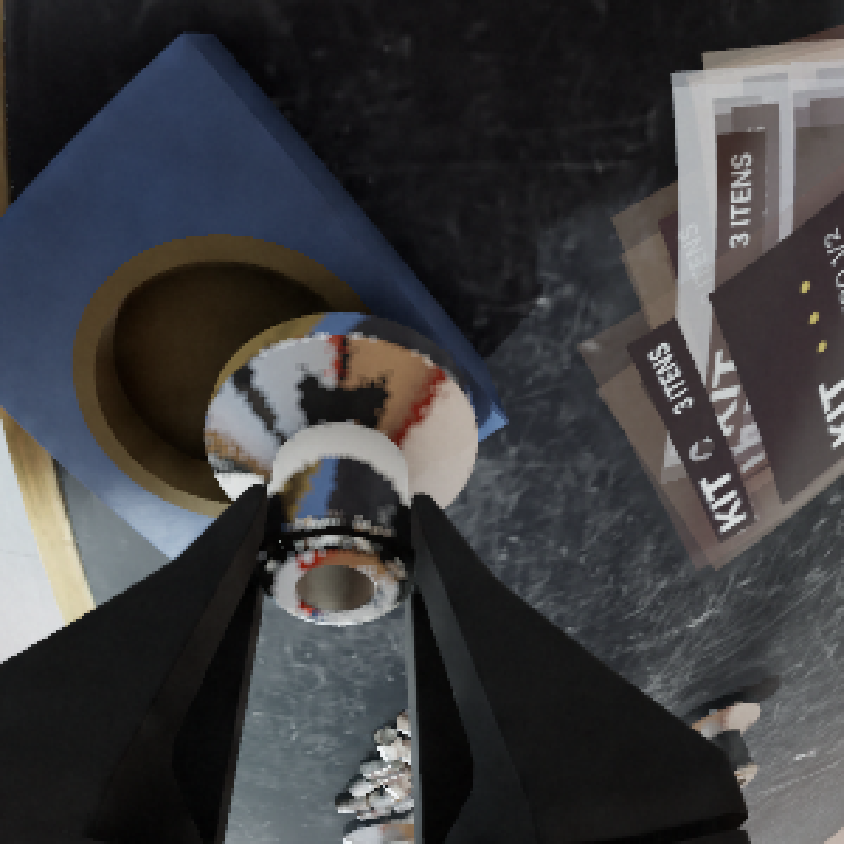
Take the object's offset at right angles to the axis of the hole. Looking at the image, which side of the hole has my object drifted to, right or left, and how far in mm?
Right, 25.1 mm
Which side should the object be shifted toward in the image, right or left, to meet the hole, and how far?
Left, 25.1 mm
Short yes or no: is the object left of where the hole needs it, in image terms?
No
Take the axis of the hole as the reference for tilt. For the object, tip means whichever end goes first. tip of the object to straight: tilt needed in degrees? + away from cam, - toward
+5°
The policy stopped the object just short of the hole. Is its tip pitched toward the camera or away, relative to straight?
Its tip is pitched toward the camera.
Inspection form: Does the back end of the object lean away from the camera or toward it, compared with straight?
The back end leans 5° away from the camera.
